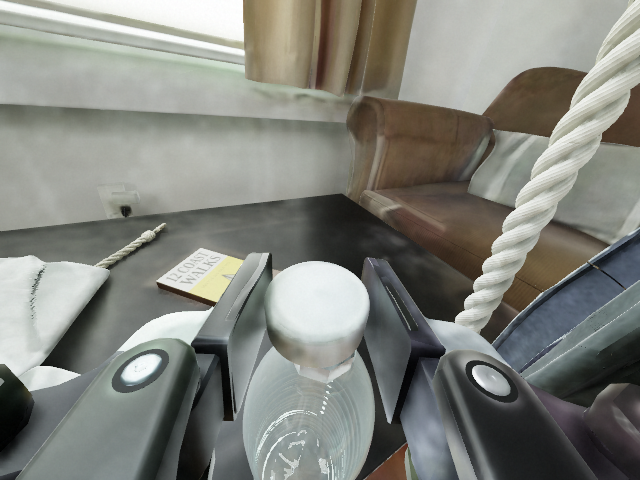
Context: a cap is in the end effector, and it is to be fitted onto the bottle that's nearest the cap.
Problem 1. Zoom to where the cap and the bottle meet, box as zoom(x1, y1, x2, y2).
zoom(200, 220, 400, 420)
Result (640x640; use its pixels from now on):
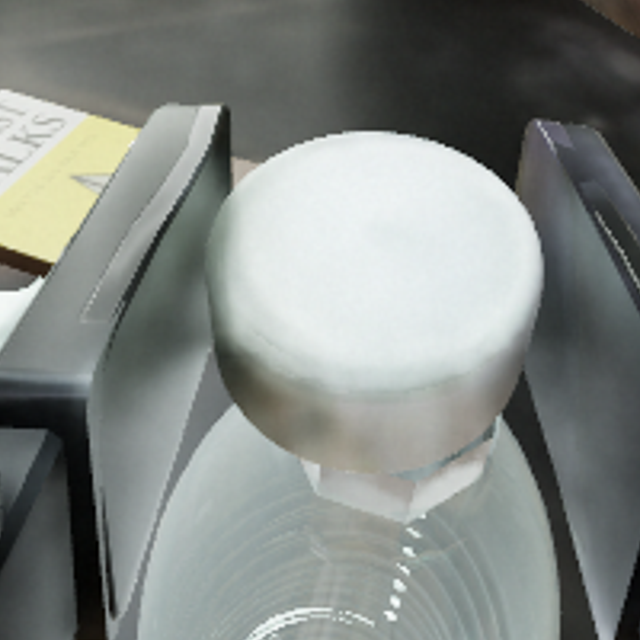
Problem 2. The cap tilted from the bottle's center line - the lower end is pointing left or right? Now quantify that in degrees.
3° right
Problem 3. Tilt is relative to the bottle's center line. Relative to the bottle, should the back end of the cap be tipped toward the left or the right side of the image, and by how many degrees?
Toward the right side, 3 degrees
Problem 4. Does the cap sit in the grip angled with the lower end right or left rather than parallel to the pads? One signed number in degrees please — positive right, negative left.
1
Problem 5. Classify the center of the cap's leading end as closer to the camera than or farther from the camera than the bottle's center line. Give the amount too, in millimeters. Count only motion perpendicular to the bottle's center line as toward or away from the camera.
3 mm closer
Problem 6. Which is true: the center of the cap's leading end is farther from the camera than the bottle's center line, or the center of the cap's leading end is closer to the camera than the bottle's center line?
Closer
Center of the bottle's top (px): [395, 364]
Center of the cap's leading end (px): [370, 317]
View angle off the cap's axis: 36°
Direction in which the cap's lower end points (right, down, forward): [-0.05, 0.83, 0.56]
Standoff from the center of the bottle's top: 11 mm
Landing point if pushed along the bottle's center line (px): [360, 381]
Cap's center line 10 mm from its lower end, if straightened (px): [381, 245]
